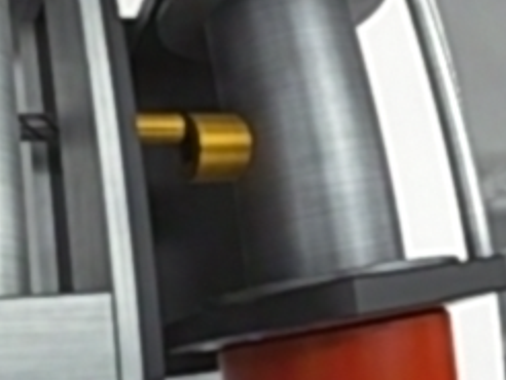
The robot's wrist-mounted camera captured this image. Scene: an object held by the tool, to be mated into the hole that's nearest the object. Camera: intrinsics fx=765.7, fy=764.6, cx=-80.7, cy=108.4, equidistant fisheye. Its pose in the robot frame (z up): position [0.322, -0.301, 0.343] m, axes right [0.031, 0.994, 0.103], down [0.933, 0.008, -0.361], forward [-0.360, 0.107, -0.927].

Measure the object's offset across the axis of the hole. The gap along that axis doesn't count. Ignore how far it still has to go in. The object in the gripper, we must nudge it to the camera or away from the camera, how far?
Away from the camera, 4.5 mm.
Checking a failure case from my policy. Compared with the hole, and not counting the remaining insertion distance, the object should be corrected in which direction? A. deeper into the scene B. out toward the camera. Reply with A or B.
A
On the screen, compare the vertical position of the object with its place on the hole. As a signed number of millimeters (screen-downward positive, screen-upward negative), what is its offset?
-5.8 mm
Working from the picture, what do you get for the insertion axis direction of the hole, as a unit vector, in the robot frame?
[0.00, 1.00, 0.01]
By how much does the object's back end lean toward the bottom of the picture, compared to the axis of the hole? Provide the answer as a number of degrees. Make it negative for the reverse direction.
0
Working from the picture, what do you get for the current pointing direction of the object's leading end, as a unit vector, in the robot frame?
[0.00, 1.00, 0.00]
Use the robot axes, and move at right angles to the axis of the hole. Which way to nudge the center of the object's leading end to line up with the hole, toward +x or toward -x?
+x
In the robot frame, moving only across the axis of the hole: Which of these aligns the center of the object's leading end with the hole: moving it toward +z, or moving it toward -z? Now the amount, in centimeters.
-z, 0.61 cm
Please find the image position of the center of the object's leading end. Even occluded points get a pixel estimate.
[179, 128]
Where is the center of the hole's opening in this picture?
[186, 148]
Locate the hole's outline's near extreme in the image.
[193, 148]
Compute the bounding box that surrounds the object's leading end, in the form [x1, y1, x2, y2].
[173, 114, 185, 142]
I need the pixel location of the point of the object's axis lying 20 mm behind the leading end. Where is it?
[115, 128]
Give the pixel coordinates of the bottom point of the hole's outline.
[186, 164]
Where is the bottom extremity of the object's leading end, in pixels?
[179, 142]
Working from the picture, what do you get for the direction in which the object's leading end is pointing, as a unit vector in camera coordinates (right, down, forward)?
[0.99, 0.01, 0.10]
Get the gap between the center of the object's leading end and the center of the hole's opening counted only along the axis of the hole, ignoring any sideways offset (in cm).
0.42 cm
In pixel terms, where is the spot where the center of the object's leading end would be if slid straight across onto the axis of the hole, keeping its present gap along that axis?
[173, 148]
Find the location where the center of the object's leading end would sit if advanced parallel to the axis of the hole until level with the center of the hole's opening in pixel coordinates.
[192, 128]
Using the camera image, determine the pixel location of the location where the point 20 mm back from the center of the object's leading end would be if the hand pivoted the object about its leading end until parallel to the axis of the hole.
[115, 128]
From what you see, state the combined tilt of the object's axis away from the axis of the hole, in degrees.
1°
